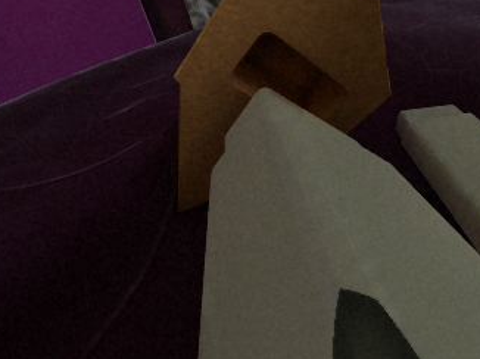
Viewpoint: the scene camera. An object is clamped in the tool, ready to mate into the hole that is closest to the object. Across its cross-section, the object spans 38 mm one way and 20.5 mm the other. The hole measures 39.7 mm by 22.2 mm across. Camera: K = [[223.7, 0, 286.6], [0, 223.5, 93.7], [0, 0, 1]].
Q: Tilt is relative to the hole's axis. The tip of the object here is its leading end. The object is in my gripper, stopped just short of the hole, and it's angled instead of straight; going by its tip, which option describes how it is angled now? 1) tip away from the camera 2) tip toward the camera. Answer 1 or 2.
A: 1
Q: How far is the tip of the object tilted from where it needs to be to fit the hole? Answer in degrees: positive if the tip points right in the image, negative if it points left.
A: -9°
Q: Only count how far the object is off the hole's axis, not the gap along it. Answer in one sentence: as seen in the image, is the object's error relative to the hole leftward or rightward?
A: Its error is leftward.
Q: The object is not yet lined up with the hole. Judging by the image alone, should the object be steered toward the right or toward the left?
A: Toward the right
